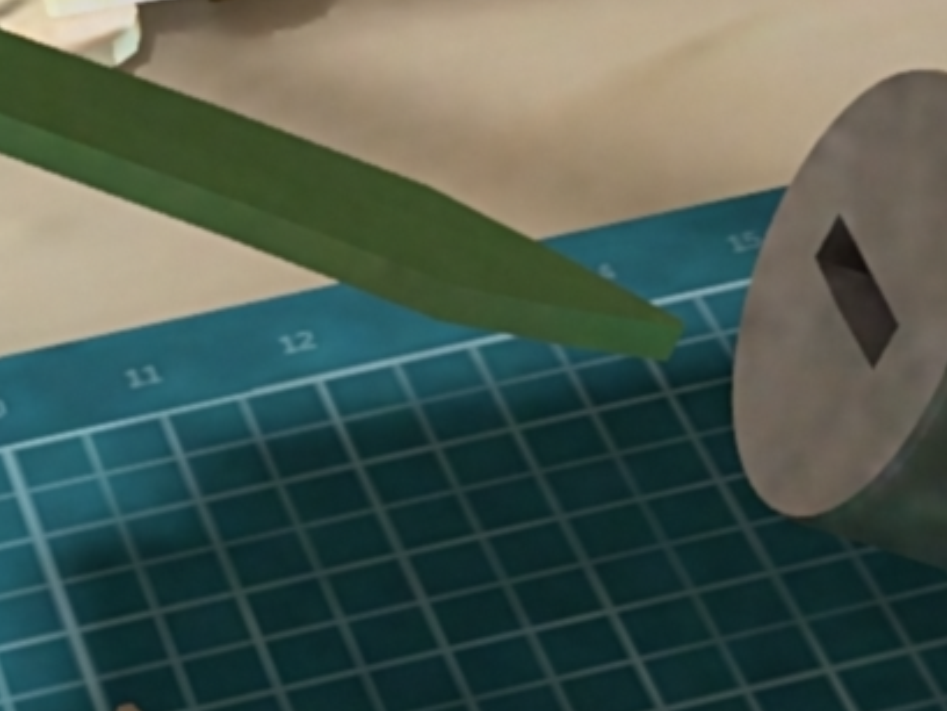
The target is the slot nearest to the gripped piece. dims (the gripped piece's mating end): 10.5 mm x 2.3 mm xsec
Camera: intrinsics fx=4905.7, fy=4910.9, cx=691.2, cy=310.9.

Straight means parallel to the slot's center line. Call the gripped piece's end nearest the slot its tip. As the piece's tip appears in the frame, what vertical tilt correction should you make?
Tip tilted up
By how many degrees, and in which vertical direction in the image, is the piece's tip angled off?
1.6° down
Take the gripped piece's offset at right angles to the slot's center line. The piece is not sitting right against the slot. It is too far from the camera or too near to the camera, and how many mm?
Too far from the camera, by 6.4 mm.
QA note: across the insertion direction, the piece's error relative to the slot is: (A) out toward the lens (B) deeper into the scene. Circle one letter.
B
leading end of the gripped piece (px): [675, 340]
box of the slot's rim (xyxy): [812, 211, 899, 373]
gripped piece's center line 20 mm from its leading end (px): [334, 215]
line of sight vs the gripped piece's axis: 65.1°
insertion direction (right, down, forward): [0.85, 0.29, 0.43]
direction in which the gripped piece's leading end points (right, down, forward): [0.85, 0.31, 0.42]
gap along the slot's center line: 5.7 mm
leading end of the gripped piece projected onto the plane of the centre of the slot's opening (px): [768, 371]
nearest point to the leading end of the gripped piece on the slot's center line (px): [760, 259]
